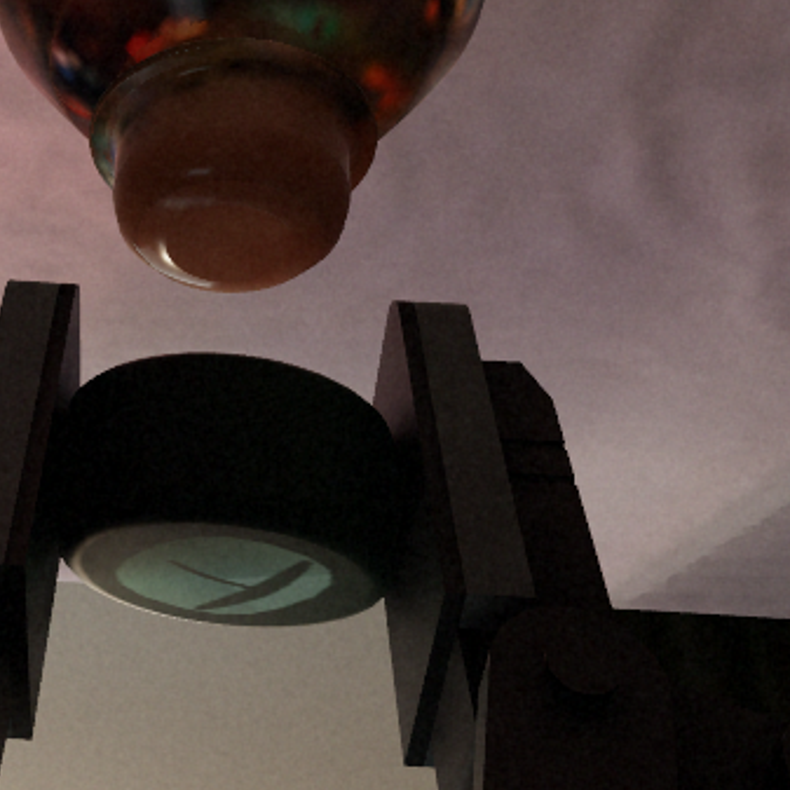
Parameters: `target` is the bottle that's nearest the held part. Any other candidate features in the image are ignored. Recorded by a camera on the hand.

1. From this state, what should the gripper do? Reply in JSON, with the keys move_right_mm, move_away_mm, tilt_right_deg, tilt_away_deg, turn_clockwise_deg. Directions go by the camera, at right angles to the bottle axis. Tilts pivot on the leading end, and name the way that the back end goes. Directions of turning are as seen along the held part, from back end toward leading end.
{"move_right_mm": 0.3, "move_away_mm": 4.1, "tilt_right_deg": 2, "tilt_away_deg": -4, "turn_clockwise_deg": 0}
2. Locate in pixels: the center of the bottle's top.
(231, 245)
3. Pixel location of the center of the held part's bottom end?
(227, 419)
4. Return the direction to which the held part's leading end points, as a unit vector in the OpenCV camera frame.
[0.09, -0.84, 0.54]
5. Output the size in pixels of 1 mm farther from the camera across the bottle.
5.6
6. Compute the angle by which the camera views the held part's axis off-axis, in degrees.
64.2°
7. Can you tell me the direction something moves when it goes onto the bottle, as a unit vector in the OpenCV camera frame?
[0.05, -0.80, 0.60]
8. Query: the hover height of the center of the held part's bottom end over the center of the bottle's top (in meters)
0.0239 m
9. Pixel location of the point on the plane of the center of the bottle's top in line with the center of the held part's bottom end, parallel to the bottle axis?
(228, 222)
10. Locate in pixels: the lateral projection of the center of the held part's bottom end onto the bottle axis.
(230, 441)
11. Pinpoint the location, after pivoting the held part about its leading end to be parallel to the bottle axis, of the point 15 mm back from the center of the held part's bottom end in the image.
(227, 567)
